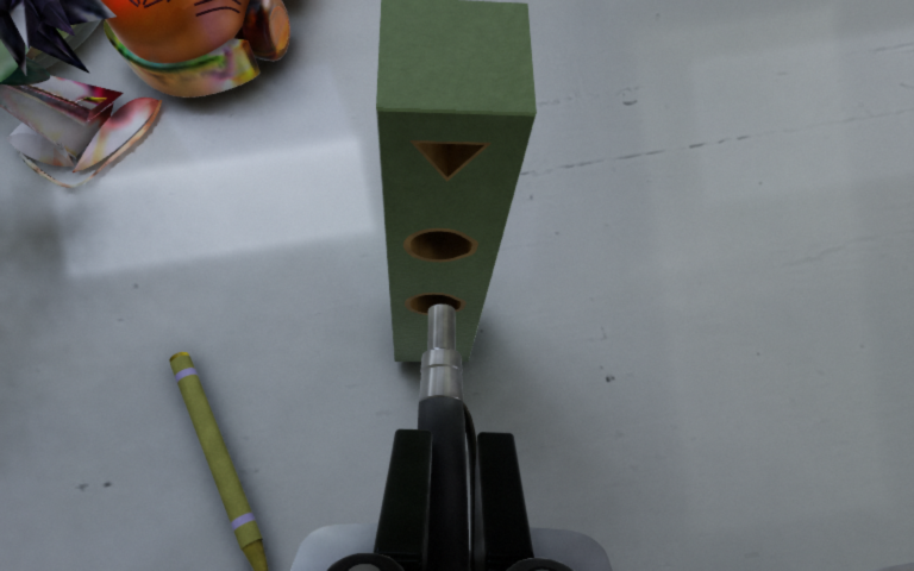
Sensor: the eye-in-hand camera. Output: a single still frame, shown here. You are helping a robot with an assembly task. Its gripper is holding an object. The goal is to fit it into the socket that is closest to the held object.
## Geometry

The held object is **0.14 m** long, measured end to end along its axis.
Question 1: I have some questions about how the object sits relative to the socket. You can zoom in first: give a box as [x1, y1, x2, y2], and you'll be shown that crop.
[300, 110, 660, 470]
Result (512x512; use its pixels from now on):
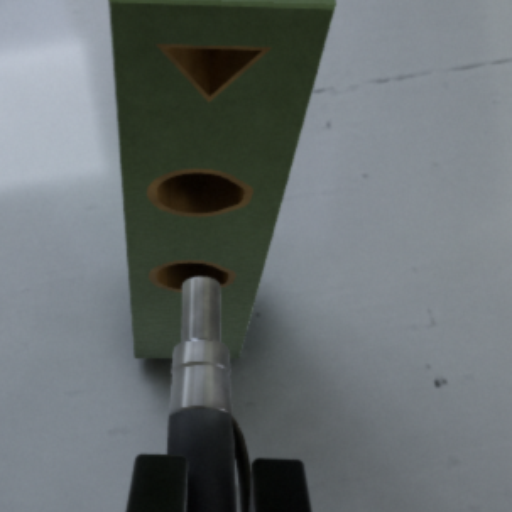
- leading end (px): (201, 283)
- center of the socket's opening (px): (200, 194)
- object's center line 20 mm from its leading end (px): (200, 404)
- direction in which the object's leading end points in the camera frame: [-0.01, -0.89, 0.46]
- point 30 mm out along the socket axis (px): (200, 352)
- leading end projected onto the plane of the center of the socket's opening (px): (200, 164)
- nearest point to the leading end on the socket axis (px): (200, 307)
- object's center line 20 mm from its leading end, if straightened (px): (201, 406)

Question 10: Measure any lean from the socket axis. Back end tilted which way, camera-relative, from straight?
Toward the camera.

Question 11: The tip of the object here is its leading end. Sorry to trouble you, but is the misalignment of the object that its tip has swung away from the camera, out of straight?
Yes

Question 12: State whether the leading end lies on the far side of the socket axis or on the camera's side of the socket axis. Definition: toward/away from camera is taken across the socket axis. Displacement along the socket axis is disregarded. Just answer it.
camera's side

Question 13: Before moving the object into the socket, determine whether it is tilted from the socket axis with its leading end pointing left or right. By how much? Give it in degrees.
0°
